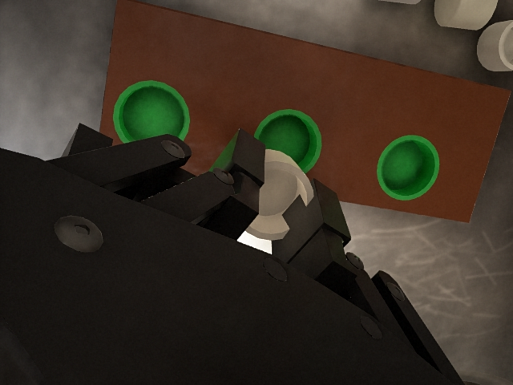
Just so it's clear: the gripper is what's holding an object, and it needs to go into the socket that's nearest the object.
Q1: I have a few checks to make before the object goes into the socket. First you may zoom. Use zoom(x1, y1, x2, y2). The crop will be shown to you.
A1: zoom(170, 50, 380, 260)
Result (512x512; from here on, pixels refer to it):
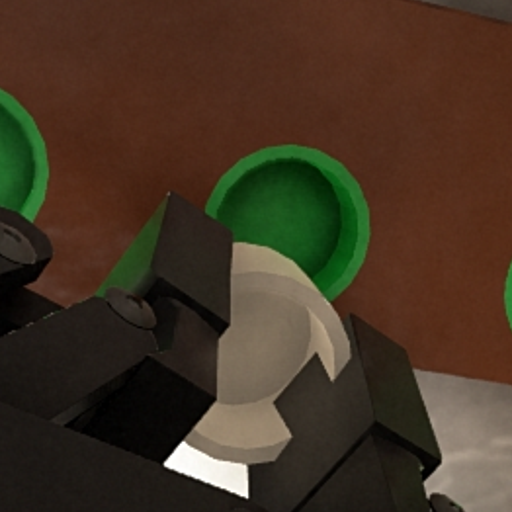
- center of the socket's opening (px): [286, 232]
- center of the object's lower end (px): [234, 328]
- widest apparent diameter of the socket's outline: 148 px
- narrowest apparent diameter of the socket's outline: 141 px
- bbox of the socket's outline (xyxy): [213, 157, 358, 304]
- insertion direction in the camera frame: [-0.15, -0.24, 0.96]
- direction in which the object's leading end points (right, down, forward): [-0.10, -0.29, 0.95]
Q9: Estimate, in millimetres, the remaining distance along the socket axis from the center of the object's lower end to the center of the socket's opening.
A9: Can't tell exactly when looking along the axis: probably 23 to 39 mm. A side view would help.
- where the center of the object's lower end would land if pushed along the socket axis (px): [195, 277]
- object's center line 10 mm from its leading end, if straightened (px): [252, 352]
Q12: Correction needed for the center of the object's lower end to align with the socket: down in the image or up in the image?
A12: up
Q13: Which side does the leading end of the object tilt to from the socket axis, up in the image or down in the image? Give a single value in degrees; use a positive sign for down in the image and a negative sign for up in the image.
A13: -2.9
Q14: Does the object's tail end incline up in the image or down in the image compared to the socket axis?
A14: down
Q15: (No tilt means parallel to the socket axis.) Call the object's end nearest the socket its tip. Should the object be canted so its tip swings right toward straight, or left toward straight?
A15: Left
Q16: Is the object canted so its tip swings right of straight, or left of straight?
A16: Right
